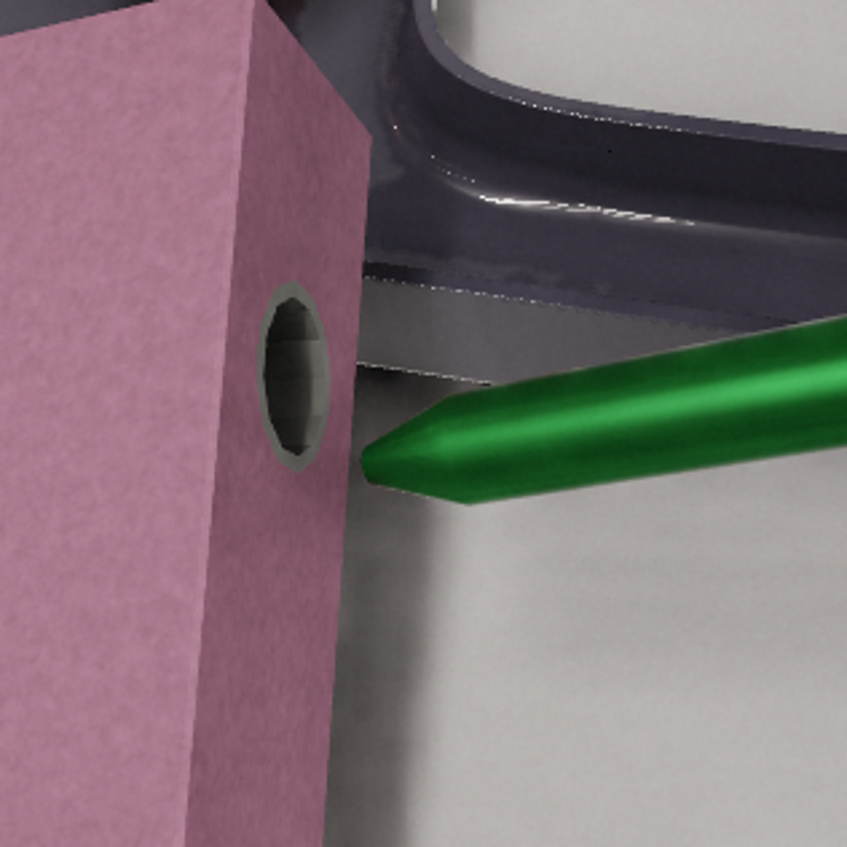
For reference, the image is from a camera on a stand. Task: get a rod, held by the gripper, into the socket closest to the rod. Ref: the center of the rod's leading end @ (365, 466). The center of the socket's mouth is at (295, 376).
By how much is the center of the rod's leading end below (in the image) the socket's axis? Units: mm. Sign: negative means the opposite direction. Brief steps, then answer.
Leading end at (365, 466), socket at (295, 376)
Gap along the axis ≈ 6.7 mm
Pushed straight in, it lands at (290, 468)
Its miss has a component of 90.8 px toward the bottom of the picture
Scale that way ≈ 11.57 px/mm
Offset = 90.8 / 11.57 = 7.8 mm
So: 7.8
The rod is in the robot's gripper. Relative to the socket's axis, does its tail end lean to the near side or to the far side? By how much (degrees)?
2 deg to the far side
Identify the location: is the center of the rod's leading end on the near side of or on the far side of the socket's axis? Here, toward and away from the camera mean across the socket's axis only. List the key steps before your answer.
Leading end at (365, 466), socket at (295, 376)
Gap along the axis ≈ 6.7 mm
Pushed straight in, it lands at (290, 468)
Its miss has a component of 7.4 px to the near side
Scale that way ≈ 4.49 px/mm
Offset = 7.4 / 4.49 = 1.6 mm
So: near side
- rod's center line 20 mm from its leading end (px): (616, 422)
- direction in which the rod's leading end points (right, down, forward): [-0.86, 0.14, 0.50]
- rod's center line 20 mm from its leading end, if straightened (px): (618, 461)
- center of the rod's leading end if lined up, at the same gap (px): (370, 372)
